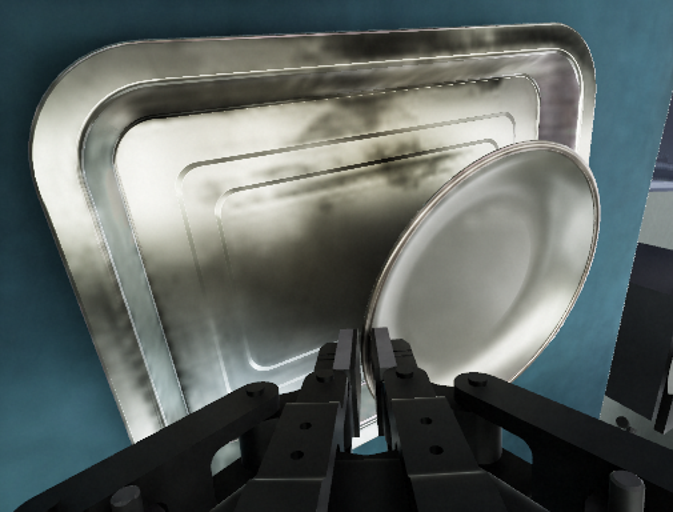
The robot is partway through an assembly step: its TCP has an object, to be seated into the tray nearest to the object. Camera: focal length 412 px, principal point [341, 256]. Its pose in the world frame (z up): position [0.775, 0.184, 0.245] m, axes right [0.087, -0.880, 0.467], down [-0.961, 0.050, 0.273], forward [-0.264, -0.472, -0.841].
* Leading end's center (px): [471, 284]
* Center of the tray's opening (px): [408, 257]
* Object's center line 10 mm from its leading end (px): [488, 294]
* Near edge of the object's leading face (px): [405, 255]
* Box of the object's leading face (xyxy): [387, 185, 544, 368]
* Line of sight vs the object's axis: 55.3°
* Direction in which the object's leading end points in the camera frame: [-0.48, -0.41, 0.78]
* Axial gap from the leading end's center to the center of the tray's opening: 12 mm
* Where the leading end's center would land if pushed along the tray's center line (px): [454, 276]
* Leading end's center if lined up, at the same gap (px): [424, 265]
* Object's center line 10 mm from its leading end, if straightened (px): [488, 291]
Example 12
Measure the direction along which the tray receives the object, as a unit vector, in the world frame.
[0.00, 0.00, -1.00]
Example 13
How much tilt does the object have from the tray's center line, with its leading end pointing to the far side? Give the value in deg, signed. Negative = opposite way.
-4.9
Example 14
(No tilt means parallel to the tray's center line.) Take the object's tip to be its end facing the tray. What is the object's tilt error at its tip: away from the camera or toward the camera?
The tip is off by 4.9° toward the camera.
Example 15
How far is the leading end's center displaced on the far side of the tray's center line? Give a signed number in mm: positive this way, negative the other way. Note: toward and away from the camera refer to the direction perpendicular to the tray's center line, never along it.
+32
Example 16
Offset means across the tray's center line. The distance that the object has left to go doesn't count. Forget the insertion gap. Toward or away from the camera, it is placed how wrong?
Too far away from the camera
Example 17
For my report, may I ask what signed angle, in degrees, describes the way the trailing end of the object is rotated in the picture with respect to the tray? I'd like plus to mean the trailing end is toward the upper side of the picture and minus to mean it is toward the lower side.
-7.0°
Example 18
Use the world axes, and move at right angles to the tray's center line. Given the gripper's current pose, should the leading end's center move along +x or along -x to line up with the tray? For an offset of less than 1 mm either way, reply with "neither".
+x
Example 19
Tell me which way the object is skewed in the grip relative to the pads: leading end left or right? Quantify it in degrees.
29.6° left
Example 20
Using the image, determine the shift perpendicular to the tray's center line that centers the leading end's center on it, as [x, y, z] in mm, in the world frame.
[11.0, 29.8, 0.0]
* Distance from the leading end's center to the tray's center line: 32 mm
